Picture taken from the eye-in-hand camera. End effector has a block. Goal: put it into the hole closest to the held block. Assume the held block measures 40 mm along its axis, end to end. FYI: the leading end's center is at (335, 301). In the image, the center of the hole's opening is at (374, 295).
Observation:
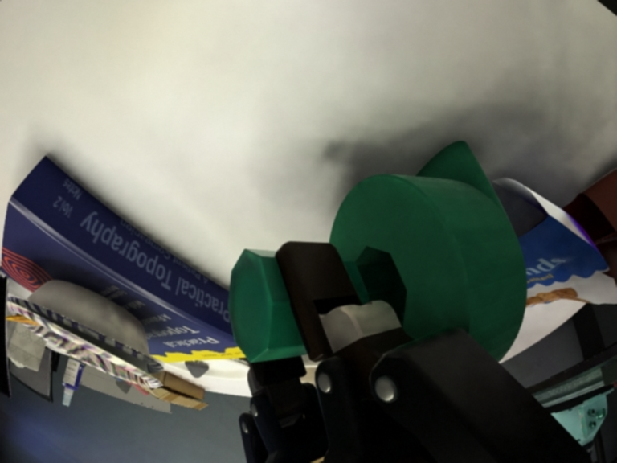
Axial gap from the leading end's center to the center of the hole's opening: 13 mm
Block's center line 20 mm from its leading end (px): (293, 303)
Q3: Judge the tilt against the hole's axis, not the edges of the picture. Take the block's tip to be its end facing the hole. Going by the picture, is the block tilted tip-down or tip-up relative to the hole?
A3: tip-down
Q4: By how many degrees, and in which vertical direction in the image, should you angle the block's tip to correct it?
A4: 4° up
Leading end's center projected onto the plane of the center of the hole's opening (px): (362, 296)
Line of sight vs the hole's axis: 57°
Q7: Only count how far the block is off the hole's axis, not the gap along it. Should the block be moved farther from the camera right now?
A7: No
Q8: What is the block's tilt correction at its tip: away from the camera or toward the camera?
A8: The tip needs 15° toward the camera.
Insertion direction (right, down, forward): [0.93, -0.04, 0.36]
